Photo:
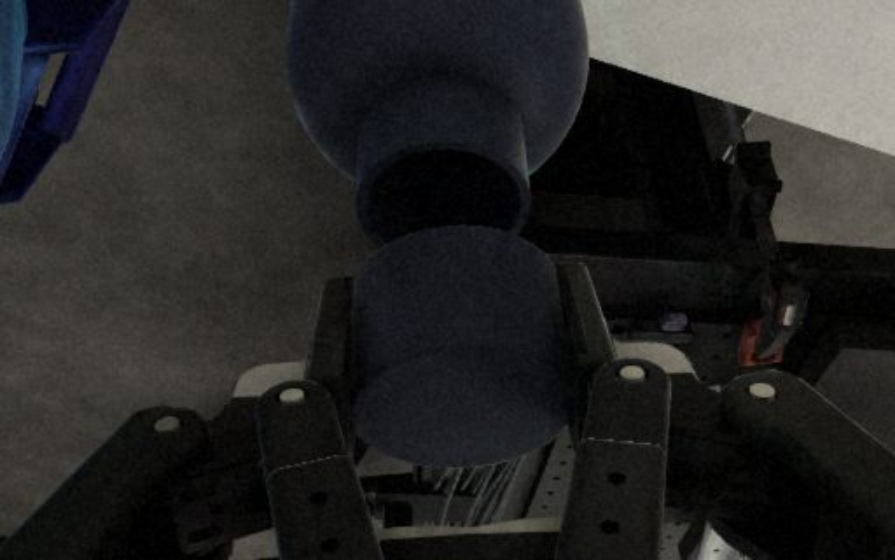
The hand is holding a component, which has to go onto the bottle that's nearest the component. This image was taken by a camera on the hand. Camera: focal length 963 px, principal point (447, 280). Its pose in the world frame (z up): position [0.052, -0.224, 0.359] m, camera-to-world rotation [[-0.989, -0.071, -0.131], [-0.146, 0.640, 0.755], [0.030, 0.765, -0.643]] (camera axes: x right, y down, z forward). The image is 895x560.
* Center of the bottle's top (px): (443, 207)
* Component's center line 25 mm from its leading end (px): (462, 399)
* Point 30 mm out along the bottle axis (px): (448, 322)
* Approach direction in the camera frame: [-0.03, -0.77, 0.64]
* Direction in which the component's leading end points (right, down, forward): [-0.05, -0.77, 0.63]
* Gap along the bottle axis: 0.0178 m
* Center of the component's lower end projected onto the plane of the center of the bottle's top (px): (452, 229)
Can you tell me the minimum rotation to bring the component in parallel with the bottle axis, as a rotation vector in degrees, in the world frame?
[1, 1, 0]
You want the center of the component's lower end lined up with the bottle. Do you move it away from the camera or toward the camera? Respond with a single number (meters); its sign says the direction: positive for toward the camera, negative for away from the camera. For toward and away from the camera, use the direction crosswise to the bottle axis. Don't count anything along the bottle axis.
0.0067
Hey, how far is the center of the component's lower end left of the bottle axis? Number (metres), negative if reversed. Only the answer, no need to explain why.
-0.0016
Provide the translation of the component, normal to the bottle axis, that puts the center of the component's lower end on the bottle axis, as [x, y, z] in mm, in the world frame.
[2.8, -6.3, 0.0]
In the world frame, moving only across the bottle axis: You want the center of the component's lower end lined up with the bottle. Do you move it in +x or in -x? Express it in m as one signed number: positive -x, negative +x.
-0.0028
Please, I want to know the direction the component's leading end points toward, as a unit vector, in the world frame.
[0.02, -0.01, -1.00]
